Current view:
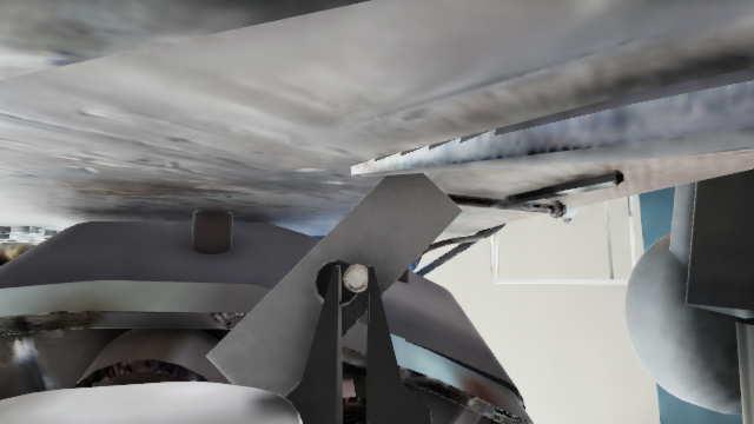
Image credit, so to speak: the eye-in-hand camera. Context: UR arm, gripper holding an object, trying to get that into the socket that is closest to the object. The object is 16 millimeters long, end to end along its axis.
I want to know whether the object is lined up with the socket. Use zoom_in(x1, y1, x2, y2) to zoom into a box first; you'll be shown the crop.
zoom_in(260, 210, 420, 370)
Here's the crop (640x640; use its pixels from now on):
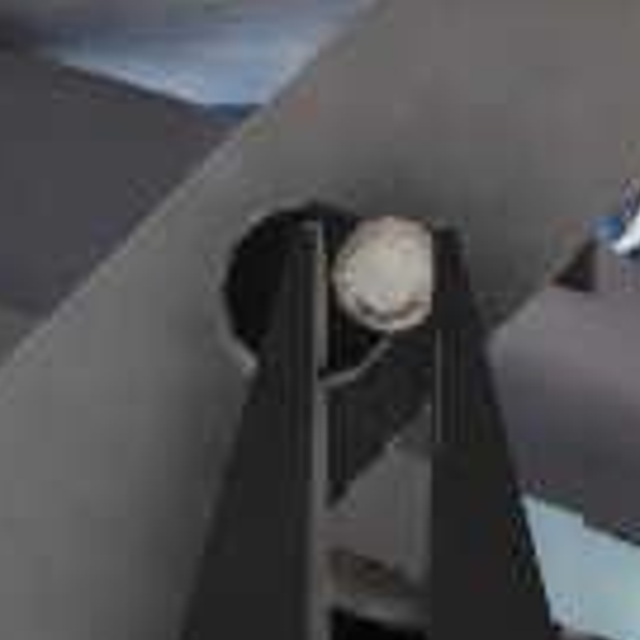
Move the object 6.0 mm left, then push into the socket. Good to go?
Yes. It's already straight, so go ahead.
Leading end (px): (390,273)
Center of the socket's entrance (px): (303,296)
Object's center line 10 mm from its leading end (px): (387,277)
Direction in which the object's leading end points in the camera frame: [-0.03, 0.13, 0.99]
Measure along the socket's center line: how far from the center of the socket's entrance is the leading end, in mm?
Can't tell exactly when looking along the axis: about 0 to 7 mm. A look from the side would settle it.
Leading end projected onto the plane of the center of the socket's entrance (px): (391,272)
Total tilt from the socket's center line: 1°
